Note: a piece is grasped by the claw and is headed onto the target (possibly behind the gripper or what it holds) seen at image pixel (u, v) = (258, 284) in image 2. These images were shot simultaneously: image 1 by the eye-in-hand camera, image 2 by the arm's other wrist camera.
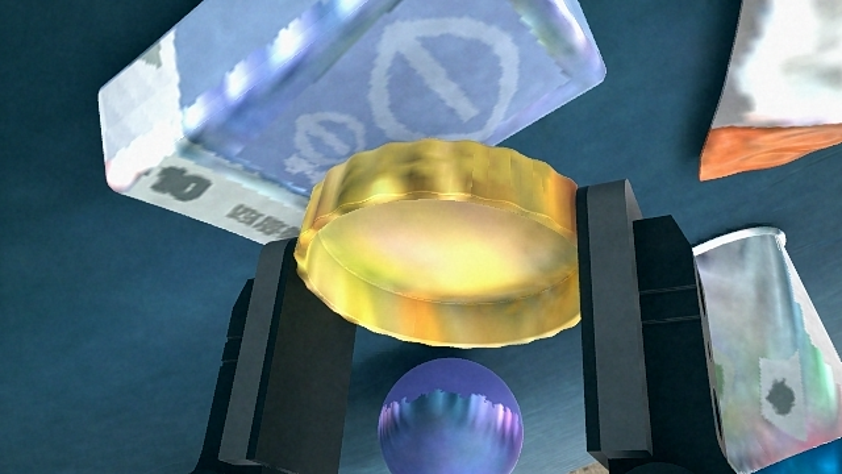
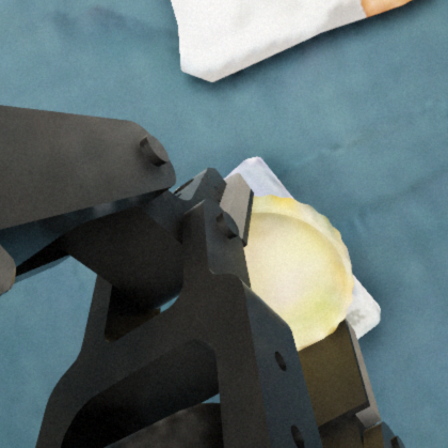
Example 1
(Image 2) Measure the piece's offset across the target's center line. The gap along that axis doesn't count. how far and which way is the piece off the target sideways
5.3 mm right
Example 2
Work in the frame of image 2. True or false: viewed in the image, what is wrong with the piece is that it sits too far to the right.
True
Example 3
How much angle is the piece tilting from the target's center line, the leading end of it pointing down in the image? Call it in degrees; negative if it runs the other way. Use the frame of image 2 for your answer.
-24
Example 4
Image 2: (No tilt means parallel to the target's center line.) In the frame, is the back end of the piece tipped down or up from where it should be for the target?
down
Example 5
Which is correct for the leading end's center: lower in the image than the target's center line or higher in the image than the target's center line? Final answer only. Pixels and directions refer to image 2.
Higher
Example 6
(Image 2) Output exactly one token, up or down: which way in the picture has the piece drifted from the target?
up
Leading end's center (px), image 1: (451, 231)
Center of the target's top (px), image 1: (377, 133)
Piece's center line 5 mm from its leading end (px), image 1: (449, 257)
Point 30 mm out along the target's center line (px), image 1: (433, 287)
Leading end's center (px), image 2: (269, 267)
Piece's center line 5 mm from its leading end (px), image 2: (267, 277)
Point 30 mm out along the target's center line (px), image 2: (246, 302)
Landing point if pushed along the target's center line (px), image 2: (273, 261)
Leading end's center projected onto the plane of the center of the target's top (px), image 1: (417, 145)
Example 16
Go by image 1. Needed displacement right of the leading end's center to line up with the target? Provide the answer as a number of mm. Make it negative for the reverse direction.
-5.7
